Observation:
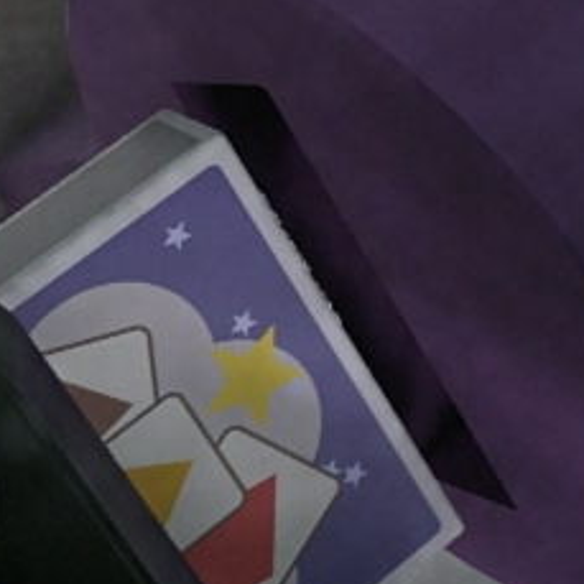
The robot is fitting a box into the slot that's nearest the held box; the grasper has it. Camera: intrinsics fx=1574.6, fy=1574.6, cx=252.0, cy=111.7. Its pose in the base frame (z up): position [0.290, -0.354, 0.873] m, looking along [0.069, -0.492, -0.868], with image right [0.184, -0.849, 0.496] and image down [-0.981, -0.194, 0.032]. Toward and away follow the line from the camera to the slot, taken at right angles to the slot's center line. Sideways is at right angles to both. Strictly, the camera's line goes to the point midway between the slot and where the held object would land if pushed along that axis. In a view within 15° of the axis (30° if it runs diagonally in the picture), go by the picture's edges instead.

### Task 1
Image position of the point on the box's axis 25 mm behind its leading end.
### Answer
(137, 456)
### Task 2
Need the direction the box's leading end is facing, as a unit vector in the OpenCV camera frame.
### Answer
[0.79, -0.57, 0.23]
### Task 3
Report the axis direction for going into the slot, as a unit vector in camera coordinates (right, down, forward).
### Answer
[0.72, -0.58, 0.39]
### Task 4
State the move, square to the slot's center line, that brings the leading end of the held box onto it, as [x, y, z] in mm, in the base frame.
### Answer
[-0.2, -0.2, -0.2]
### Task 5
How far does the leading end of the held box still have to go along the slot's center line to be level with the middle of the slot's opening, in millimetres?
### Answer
3.8 mm
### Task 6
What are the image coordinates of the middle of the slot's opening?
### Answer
(343, 296)
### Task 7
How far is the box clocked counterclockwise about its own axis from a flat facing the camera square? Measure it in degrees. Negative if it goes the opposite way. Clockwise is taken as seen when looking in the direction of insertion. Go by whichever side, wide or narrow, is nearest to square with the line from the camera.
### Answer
-27
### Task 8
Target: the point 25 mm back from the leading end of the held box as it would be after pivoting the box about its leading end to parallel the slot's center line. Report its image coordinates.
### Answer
(152, 468)
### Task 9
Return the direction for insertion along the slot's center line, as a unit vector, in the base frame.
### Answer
[0.73, -0.69, 0.00]
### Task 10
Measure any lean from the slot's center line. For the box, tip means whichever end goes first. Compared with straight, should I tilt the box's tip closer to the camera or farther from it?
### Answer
Farther from the camera.
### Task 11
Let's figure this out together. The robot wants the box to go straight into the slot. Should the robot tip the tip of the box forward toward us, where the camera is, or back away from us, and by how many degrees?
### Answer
Back away from us, 9 degrees.
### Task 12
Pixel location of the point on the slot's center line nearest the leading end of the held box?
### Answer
(320, 318)
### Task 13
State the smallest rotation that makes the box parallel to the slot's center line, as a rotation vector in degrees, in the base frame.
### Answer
[7, 7, 0]
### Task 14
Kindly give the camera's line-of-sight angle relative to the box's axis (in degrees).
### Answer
79°
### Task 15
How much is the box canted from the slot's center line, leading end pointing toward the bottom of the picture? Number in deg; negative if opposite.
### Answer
+5
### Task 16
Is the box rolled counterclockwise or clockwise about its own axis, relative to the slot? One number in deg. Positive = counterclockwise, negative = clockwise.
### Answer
-1
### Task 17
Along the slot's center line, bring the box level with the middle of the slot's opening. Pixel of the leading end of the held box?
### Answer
(343, 295)
